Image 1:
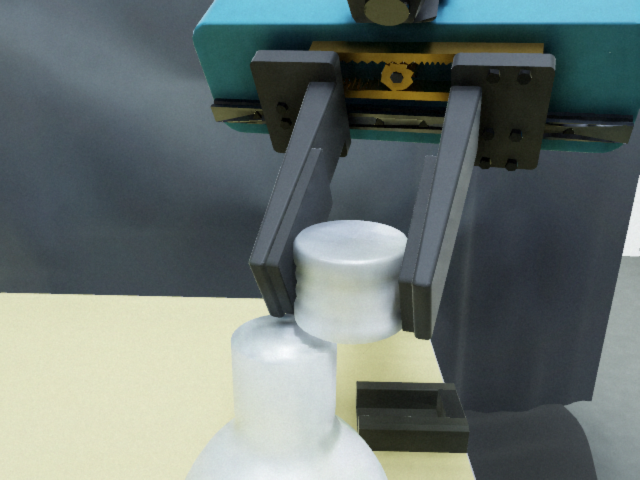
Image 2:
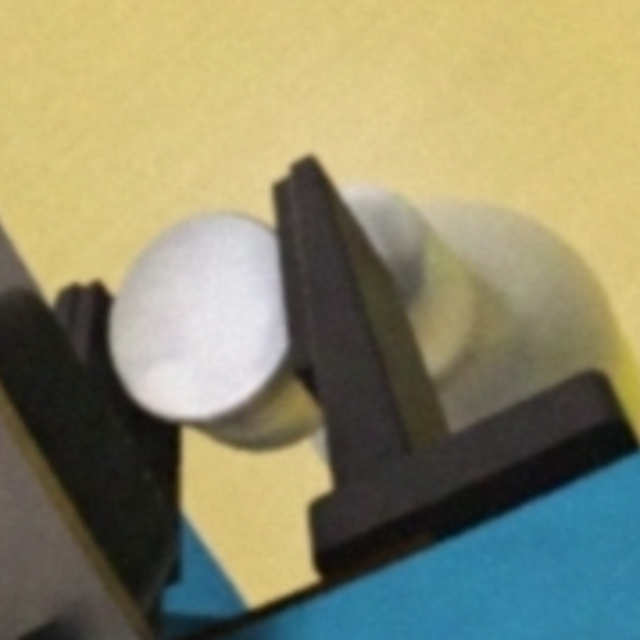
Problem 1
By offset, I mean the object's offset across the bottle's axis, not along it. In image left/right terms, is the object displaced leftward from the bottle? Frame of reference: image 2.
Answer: Yes
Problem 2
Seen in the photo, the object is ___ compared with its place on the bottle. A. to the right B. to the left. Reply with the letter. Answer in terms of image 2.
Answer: B
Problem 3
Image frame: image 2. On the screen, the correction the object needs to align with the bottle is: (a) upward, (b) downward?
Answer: (a) upward
